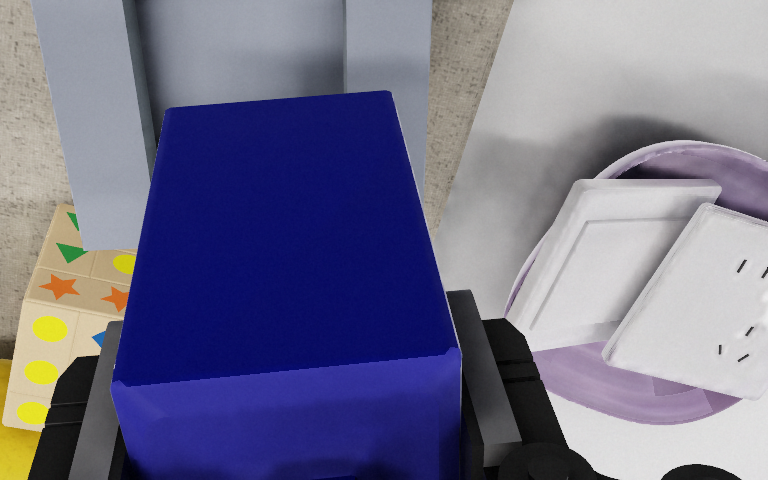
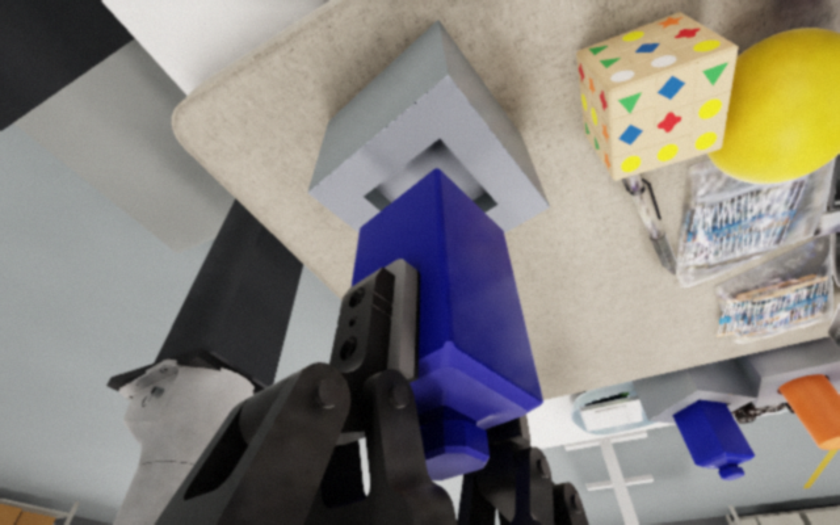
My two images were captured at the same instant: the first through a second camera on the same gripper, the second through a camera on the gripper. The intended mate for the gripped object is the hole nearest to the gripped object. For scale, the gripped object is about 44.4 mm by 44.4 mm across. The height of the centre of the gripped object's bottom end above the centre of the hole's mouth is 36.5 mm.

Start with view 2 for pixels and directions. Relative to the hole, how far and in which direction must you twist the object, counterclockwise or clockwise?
Twist it 3° clockwise.

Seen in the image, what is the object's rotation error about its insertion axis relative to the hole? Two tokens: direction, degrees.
anticlockwise 3

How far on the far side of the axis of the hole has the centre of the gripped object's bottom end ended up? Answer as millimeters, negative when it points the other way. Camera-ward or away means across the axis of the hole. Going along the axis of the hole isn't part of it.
-12.2

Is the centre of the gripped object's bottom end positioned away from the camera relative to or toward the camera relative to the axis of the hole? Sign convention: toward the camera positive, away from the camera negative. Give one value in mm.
12.2

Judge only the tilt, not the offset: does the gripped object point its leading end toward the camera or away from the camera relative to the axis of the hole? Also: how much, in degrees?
0 degrees

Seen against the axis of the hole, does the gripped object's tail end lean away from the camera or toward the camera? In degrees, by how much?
0 degrees

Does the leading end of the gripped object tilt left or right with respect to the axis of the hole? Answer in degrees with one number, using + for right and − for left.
1
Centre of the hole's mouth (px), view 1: (242, 89)
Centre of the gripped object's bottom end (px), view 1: (289, 193)
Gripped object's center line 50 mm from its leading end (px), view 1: (296, 354)
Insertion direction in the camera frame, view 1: [-0.10, -0.57, 0.82]
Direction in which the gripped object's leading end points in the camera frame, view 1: [-0.11, -0.56, 0.82]
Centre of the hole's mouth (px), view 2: (431, 200)
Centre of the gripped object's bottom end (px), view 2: (432, 229)
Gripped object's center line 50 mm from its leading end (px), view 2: (436, 325)
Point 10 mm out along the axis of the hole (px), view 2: (432, 212)
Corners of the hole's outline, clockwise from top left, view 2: (362, 196), (439, 137), (498, 204), (425, 249)
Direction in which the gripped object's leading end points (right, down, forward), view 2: [-0.01, -0.71, 0.70]
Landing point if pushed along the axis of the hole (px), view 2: (429, 180)
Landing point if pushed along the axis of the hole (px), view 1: (288, 114)

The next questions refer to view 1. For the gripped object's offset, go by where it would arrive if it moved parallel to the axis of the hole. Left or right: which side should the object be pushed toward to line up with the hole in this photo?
left
